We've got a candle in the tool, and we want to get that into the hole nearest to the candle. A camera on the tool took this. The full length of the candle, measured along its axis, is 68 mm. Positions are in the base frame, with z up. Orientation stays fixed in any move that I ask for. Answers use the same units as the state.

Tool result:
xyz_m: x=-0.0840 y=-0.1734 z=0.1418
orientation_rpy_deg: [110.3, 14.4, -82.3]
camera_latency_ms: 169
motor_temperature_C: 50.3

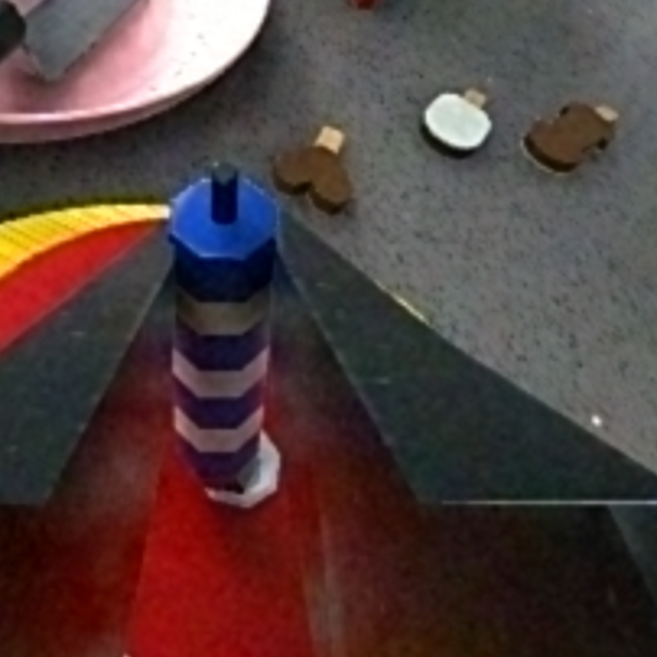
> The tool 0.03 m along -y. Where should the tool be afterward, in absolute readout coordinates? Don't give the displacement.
x=-0.0840 y=-0.2034 z=0.1418
